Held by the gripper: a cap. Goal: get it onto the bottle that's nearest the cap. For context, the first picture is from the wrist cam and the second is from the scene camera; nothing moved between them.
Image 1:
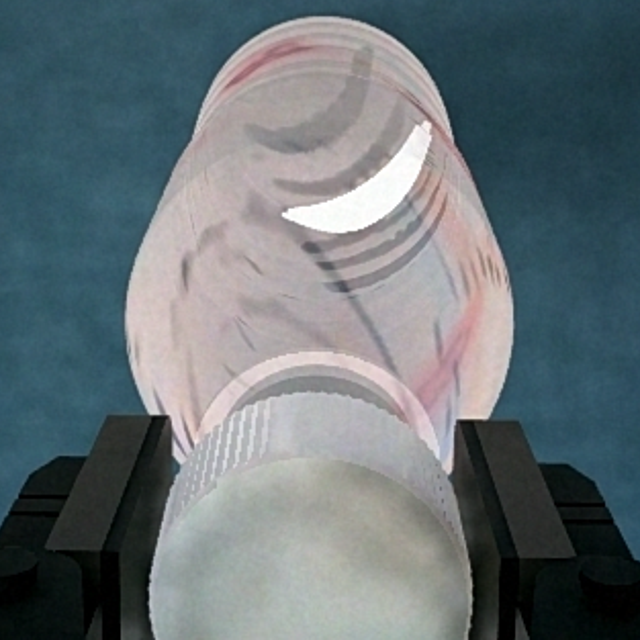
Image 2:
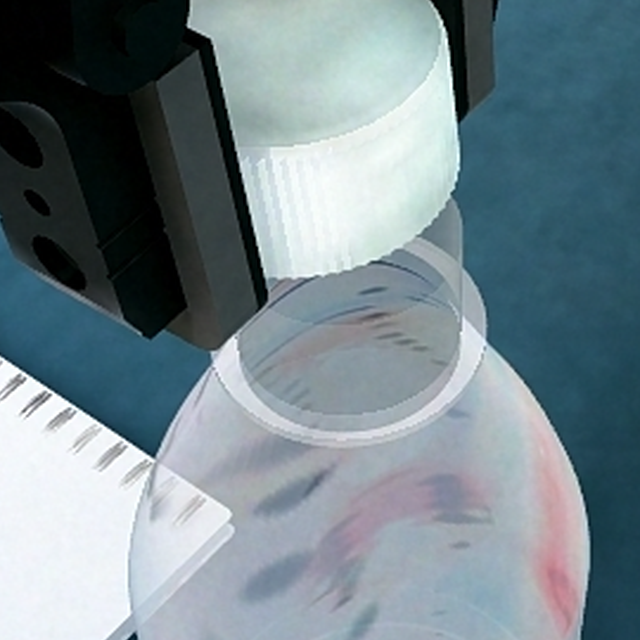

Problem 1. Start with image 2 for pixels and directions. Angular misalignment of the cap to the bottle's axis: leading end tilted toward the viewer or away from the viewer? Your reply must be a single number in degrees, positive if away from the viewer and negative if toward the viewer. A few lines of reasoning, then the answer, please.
If it were straight, the cap would be seen about 43° from end-on
It's seen about 47° from end-on
Its back end leans 47 - 43 = 4° away from the viewer, so its leading end points toward the viewer
Final answer: -4
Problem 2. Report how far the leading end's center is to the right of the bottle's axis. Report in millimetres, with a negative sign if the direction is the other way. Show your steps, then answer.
Leading end at (306, 168), bottle at (349, 324)
Gap along the axis ≈ 24.0 mm
Pushed straight on, it lands at (318, 307)
Its miss has a component of 30.0 px to the left
Scale that way ≈ 8.69 px/mm
Offset = 30.0 / 8.69 = 3.5 mm
Final answer: -3.5
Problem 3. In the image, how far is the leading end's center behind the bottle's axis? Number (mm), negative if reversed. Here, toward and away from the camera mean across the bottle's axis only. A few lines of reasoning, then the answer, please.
Image 2: leading end at (306, 168), bottle at (349, 324)
Image 1: leading end at (312, 532), bottle at (315, 469)
Let g be the gap along the axis, d the offset away from image 2's camera, and s the offset to the right in image 2
s ≈ -3.4 mm
In image 2 it looks 17.0 mm out along the axis: 0.61 g + 0.79 d + 0.01 s = 17.0
In image 1 it looks 6.8 mm out along the axis: 0.45 g - 0.61 d + 0.65 s = 6.8
Solving: g = 24.1 mm, d = 3.0 mm
Final answer: 3.0
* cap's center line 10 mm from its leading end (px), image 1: (311, 573)
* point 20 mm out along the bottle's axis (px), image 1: (314, 550)
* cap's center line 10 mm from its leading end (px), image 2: (293, 98)
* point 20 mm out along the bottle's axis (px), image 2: (342, 211)
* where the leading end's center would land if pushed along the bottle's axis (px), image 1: (314, 437)
